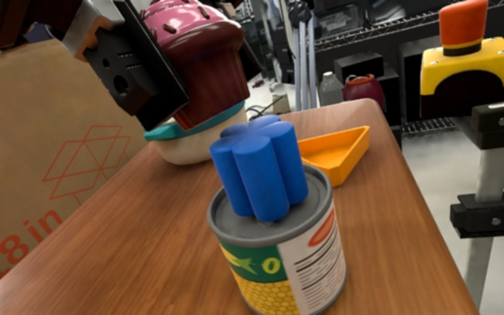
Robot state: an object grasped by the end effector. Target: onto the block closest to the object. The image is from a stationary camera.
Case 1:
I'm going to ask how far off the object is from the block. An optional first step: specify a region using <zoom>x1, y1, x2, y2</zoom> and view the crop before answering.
<zoom>120, 0, 350, 230</zoom>
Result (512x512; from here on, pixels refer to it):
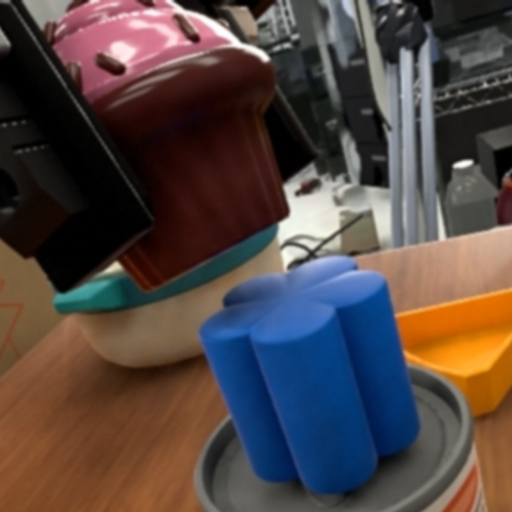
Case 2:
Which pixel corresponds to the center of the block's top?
[289, 295]
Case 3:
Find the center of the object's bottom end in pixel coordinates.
[219, 254]
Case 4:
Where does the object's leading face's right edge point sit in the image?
[293, 214]
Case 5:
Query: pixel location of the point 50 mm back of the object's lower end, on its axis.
[87, 12]
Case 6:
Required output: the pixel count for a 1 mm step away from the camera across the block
1.9
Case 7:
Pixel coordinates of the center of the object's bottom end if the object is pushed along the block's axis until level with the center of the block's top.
[236, 303]
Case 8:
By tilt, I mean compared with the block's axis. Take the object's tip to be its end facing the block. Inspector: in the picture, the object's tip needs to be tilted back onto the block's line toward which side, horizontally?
Left
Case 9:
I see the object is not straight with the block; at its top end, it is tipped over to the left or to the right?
It is tipped to the left.
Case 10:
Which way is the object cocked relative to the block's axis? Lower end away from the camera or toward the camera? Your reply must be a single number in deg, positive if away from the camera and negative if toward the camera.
-16.4
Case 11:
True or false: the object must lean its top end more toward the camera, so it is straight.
True
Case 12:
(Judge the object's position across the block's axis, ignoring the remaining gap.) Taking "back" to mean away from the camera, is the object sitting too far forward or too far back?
too far back
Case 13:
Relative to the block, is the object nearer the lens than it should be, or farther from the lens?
Farther
